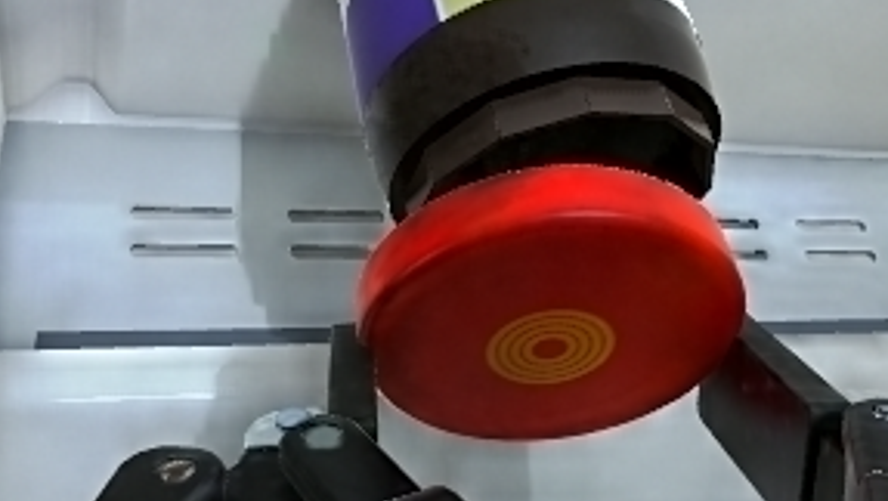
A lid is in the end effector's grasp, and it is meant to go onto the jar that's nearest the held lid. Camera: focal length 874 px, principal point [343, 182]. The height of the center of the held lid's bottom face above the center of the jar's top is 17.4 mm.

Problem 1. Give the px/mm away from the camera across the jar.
2.7
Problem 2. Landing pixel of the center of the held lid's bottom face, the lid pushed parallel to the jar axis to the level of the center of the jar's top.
[515, 213]
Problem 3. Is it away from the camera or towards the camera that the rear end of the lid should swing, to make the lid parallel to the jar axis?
Away
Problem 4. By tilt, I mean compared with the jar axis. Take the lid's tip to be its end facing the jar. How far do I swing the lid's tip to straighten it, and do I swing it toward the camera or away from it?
12°, toward the camera
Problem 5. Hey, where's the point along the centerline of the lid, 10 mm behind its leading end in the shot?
[548, 343]
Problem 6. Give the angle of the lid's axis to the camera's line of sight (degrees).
53°
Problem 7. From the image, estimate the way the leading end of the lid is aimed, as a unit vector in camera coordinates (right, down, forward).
[-0.02, -0.70, 0.72]
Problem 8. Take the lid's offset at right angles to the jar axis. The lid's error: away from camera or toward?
Toward the camera.
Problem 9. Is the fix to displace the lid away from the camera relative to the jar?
Yes
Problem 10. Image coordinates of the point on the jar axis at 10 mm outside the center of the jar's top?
[576, 255]
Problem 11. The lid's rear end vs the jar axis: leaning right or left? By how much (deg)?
Left, 2°
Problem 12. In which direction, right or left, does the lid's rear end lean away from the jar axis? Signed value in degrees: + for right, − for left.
-2
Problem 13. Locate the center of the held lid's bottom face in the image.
[538, 296]
